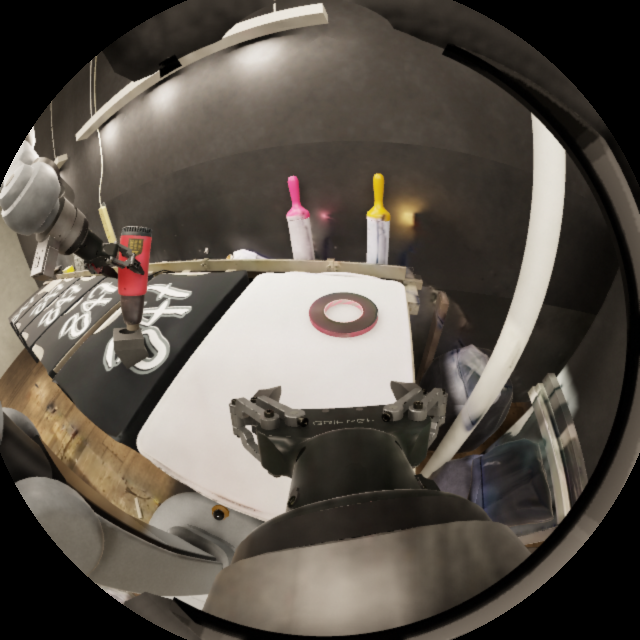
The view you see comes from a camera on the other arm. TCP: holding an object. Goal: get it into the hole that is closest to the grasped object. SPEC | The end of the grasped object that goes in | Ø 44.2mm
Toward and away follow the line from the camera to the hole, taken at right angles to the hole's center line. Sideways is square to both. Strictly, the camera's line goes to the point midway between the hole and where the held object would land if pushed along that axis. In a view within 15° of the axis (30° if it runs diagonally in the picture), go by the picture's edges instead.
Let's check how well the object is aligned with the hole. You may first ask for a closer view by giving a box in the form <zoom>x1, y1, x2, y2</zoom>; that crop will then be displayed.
<zoom>90, 250, 190, 350</zoom>
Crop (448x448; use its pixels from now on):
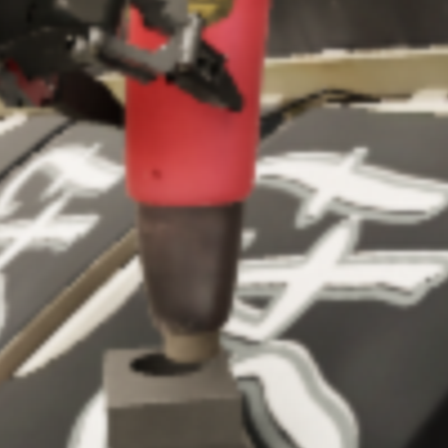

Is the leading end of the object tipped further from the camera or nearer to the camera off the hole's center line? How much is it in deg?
further, 1 degree

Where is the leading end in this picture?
(193, 353)

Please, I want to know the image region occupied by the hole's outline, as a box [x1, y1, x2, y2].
[129, 351, 211, 376]

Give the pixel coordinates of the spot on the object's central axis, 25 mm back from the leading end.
(191, 306)

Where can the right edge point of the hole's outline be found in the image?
(211, 361)

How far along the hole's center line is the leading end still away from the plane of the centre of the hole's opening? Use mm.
4 mm

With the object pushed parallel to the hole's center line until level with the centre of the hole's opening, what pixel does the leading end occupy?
(193, 360)
